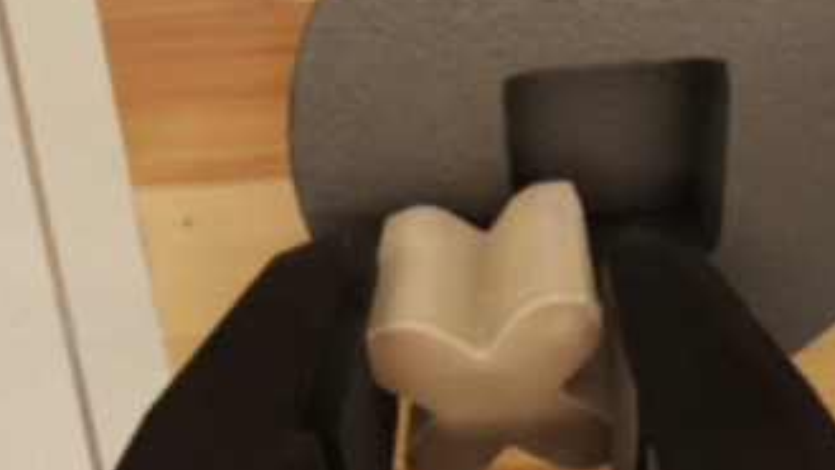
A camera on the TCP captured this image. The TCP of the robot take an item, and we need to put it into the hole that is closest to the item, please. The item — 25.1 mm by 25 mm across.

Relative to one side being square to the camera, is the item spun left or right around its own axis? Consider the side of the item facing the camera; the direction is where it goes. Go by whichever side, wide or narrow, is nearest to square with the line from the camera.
left
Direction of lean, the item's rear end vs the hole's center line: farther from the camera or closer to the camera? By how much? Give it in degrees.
1.5° farther
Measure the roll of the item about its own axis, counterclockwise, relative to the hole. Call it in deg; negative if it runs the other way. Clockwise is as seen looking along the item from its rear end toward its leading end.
7.6
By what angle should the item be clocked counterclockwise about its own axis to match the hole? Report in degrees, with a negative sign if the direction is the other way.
-7.6
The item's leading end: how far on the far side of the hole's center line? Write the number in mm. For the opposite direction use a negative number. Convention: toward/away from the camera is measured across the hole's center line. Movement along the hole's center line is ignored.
11.7
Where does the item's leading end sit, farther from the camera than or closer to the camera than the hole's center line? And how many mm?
11.7 mm farther
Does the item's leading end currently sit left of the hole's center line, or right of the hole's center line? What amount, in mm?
16.7 mm left
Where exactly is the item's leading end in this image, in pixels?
[498, 273]
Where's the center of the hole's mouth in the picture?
[616, 170]
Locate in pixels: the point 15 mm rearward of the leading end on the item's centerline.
[497, 343]
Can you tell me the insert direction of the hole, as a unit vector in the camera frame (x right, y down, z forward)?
[-0.02, -0.54, 0.84]
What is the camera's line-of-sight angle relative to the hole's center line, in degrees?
25.9
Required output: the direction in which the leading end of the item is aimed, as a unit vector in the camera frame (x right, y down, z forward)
[-0.01, -0.56, 0.83]
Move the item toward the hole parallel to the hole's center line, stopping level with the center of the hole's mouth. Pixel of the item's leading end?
[498, 265]
